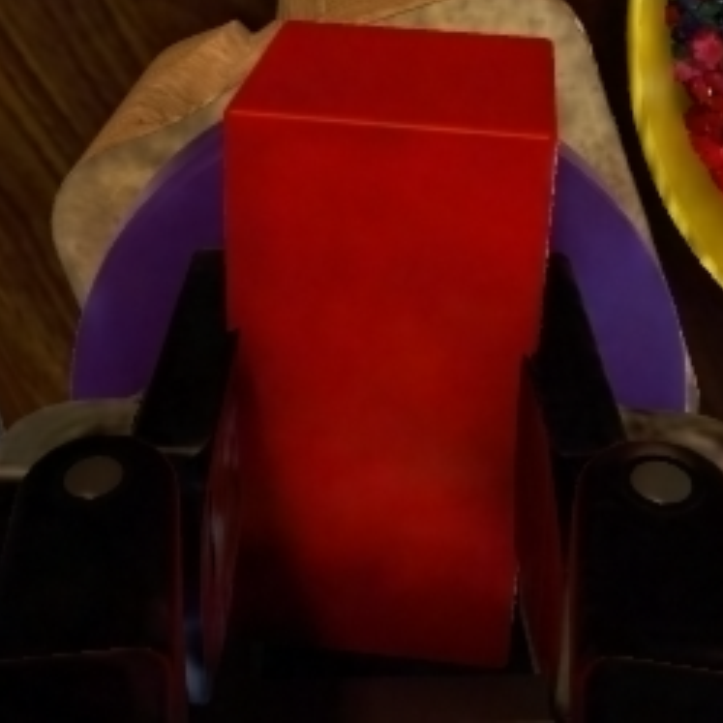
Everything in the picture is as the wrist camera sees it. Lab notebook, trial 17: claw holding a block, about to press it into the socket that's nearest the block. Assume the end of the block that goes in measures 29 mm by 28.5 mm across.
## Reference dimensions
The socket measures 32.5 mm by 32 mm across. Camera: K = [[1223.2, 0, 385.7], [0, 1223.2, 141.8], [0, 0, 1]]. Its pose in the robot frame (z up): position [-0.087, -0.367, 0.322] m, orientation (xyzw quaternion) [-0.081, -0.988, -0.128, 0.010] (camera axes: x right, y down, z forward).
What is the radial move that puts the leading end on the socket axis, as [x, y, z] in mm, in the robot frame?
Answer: [-1.9, 0.3, 0.1]
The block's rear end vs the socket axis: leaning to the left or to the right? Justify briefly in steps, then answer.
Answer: Leading end at (383, 562)
50 mm back along its center line: (402, 157)
If it were straight, that would be at (387, 137)
The difference has a component of 15.6 px to the right
At about 9.91 px/mm, that's 15.6 / 9.91 = 1.6 mm
Its rear end leans asin(1.6 / 50) = 2° that way, so its leading end points to the left
Final answer: Right
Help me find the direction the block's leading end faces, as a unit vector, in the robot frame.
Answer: [0.19, 0.97, -0.13]
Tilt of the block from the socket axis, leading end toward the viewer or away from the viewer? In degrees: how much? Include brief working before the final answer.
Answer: If it were straight, the block would be seen about 56° from end-on
It's seen about 49° from end-on
Its rear end leans 56 - 49 = 7° toward the viewer, so its leading end points away from the viewer
Final answer: Away, 7°
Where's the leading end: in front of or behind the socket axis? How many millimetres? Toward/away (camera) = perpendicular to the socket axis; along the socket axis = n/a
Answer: 0.0 mm
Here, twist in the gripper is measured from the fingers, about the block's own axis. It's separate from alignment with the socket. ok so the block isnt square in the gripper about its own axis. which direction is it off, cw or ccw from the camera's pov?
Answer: cw
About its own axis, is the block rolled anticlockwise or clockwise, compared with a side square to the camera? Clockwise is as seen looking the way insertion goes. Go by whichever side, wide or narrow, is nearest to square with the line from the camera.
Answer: Clockwise
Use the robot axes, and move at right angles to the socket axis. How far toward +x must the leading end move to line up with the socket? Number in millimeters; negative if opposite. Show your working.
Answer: Move to the right ≈ 2.0 mm, along [-0.98, 0.17, 0.05]
Move away from the viewer ≈ 0.0 mm, along [-0.05, 0.01, -1.00]
x: 2.0 × -0.98 + 0.0 × -0.05 = -2.0 mm
Final answer: -2.0
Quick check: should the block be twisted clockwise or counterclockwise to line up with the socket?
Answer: counterclockwise
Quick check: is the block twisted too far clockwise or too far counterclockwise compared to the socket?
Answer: clockwise
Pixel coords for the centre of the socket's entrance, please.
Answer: (400, 582)
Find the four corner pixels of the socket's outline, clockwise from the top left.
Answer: (265, 507), (521, 504), (566, 673), (247, 679)
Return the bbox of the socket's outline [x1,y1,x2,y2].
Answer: [247, 504, 566, 679]
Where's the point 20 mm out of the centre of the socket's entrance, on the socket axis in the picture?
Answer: (402, 422)
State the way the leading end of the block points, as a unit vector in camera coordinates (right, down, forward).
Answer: [-0.04, 0.93, 0.37]
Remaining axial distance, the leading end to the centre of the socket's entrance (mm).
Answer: 2.5 mm
